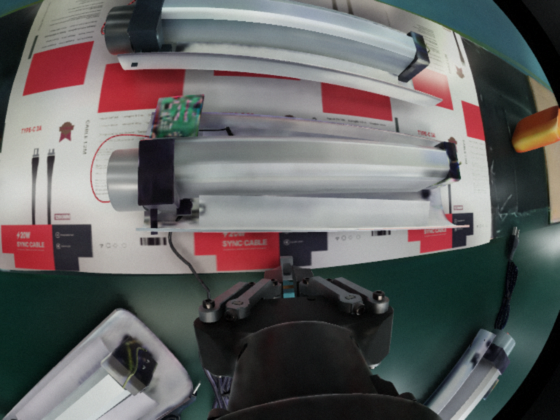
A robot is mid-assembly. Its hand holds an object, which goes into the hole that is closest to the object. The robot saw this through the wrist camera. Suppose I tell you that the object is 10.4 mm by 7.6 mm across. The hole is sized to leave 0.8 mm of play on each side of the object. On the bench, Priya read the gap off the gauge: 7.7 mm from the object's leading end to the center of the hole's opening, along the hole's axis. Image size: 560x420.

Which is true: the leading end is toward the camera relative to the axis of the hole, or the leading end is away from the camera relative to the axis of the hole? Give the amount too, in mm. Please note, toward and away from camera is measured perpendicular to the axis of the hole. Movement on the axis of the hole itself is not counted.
Can't tell exactly from this view: somewhere between 10.0 mm toward and 4.0 mm away. A closer look or another angle would help.
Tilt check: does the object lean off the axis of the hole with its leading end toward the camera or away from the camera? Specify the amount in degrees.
away, 4 degrees
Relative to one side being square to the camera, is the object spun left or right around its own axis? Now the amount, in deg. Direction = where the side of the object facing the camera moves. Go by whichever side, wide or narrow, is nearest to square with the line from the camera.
Can't tell exactly from this view: somewhere between 14 degrees left and 24 degrees right. A closer look or another angle would help.
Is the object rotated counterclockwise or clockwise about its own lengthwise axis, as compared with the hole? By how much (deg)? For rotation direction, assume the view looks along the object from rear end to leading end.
Can't tell exactly from this view: probably between 36 degrees clockwise and 3 degrees counterclockwise. A closer look or another angle would help.
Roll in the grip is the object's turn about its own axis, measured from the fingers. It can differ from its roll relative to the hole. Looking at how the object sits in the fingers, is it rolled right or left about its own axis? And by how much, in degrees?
Hard to tell from this view: somewhere between 5 degrees left and 34 degrees right. A closer look or another angle would help.
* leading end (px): [286, 279]
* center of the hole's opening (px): [287, 287]
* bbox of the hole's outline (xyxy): [279, 285, 295, 288]
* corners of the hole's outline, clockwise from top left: [279, 286], [292, 285], [295, 287], [281, 288]
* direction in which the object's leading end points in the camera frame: [0.03, 1.00, 0.07]
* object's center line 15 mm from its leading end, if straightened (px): [286, 261]
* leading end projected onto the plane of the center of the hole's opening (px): [287, 287]
